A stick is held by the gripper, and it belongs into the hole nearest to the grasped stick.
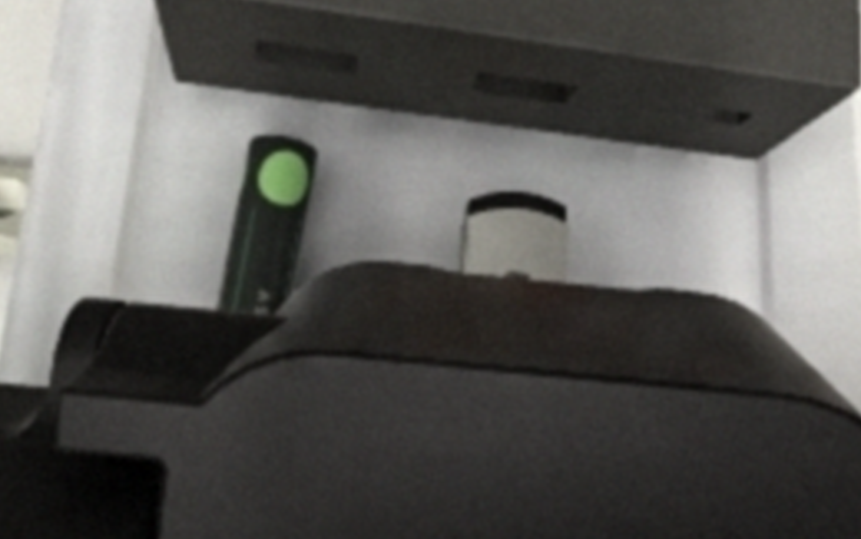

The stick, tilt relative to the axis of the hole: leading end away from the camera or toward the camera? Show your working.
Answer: If it were straight, the stick would be seen about 75° from end-on
It's seen about 79° from end-on
Its back end leans 79 - 75 = 4° away from the camera, so its leading end points toward the camera
Final answer: toward
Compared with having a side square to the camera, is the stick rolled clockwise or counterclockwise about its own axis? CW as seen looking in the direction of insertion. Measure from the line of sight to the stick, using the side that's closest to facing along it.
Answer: clockwise
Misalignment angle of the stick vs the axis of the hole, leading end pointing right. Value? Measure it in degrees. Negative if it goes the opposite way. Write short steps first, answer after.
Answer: Leading end at [516, 195]
10 mm back along its center line: [513, 248]
If it were straight, that would be at [512, 247]
The difference has a component of 1.3 px right
At about 5.42 px/mm, that's 1.3 / 5.42 = 0.2 mm
Its back end leans asin(0.2 / 10) = 1° that way, so its leading end points left
Final answer: -1
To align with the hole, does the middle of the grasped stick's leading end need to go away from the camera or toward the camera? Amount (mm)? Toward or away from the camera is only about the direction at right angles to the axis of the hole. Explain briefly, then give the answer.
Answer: Leading end at [516, 195], hole at [523, 88]
Gap along the axis ≈ 22.0 mm
Pushed straight in, it lands at [524, 85]
Its miss has a component of 3.0 px toward the camera
Scale that way ≈ 1.85 px/mm
Offset = 3.0 / 1.85 = 1.6 mm
Final answer: away, 1.6 mm
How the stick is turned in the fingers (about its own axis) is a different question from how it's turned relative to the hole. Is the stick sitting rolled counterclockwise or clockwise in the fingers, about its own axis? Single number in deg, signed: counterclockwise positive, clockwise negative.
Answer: -6
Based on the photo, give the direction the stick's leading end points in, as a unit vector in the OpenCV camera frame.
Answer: [0.05, -0.97, 0.24]
